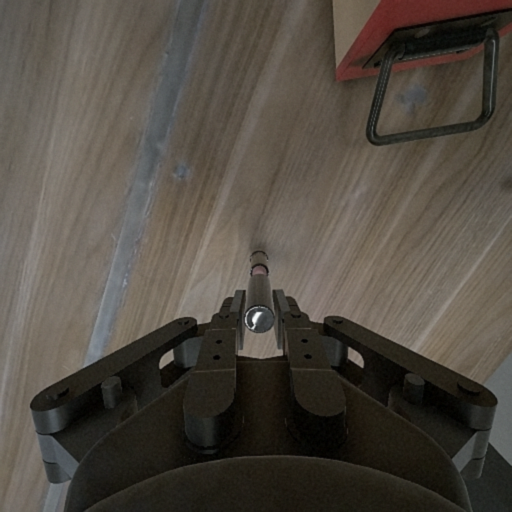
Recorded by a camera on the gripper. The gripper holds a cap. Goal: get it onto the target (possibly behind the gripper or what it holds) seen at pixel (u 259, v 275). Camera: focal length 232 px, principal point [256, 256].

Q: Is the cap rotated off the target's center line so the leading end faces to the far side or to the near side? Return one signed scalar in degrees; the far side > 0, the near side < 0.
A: 1
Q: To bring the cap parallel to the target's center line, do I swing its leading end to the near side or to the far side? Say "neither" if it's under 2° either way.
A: neither
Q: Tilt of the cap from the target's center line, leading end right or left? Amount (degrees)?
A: Right, 1°
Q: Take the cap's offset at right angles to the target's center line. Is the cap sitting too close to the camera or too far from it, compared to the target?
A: Too far
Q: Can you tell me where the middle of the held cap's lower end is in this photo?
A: [259, 284]
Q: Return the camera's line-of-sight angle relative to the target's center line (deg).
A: 19°
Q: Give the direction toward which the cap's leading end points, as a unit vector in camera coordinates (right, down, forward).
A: [0.02, -0.24, 0.97]
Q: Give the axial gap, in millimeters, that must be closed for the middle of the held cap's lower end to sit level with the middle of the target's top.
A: 2.2 mm
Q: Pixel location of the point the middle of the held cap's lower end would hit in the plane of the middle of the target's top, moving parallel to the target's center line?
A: [259, 283]
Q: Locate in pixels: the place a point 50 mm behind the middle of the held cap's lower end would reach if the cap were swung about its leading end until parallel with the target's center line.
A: [260, 315]
